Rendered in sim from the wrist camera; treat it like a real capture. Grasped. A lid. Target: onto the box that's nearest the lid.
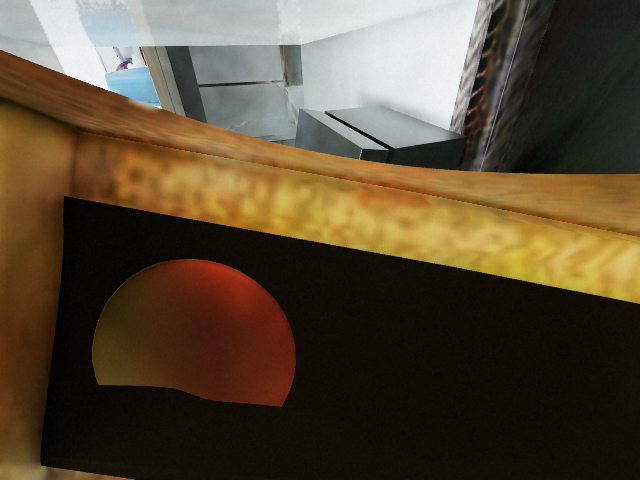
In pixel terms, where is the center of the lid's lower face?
(333, 190)
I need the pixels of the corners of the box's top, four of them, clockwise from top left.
(324, 110), (395, 148), (372, 270), (323, 210)
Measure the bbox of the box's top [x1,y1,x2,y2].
[323, 110, 395, 270]
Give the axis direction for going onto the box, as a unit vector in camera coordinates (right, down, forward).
[0.92, -0.25, 0.31]
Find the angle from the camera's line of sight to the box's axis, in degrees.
63.2 degrees
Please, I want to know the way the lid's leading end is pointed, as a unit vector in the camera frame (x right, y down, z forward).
[0.89, -0.11, 0.44]
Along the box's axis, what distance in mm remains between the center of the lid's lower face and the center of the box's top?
13.2 mm
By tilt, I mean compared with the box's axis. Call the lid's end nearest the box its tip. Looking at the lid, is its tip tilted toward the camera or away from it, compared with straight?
away
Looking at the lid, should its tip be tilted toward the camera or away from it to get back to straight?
toward
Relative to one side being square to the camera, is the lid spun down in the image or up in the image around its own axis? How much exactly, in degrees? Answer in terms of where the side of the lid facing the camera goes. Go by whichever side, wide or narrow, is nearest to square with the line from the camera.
down, 26.7 degrees
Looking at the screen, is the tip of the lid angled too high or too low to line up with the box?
Too low
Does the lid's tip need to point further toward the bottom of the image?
No
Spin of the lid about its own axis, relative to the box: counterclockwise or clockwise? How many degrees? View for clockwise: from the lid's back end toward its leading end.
clockwise, 0.4 degrees
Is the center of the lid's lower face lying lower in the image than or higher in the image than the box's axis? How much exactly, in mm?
higher, 1.1 mm
